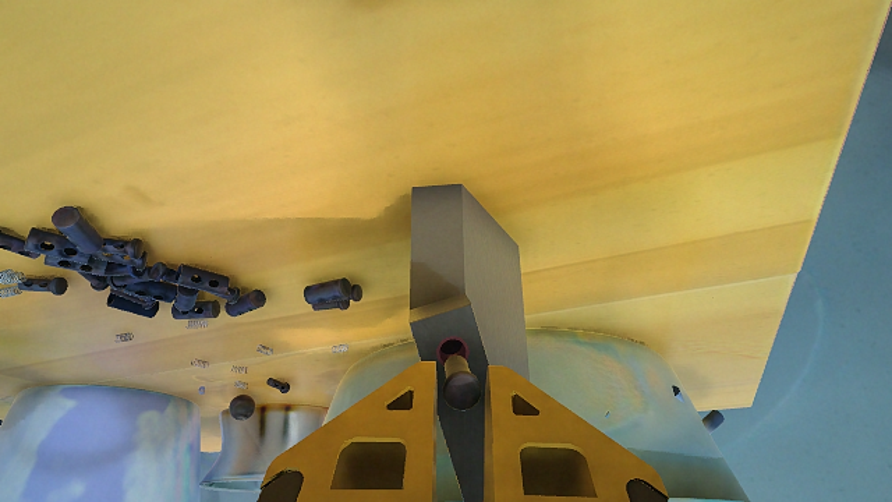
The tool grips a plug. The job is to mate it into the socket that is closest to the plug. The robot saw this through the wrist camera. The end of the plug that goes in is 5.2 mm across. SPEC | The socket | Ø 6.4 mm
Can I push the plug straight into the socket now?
Yes. It's lined up and straight, so slide it straight in.
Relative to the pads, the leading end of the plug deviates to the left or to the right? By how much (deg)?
4 degrees left
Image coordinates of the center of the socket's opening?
(452, 352)
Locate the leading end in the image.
(455, 366)
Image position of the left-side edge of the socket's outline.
(439, 352)
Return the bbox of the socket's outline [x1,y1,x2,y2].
[439, 339, 466, 365]
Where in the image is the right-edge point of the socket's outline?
(466, 352)
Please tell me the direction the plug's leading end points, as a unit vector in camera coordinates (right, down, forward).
[-0.06, -0.09, 0.99]
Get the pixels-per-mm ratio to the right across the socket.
4.2
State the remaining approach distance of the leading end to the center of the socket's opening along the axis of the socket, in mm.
Unclear from nearly end-on: probably 5 to 20 mm. A side view would settle it.
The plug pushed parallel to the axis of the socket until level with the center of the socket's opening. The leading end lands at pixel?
(452, 351)
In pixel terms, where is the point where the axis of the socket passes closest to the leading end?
(456, 367)
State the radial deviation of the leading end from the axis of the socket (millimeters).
0.3
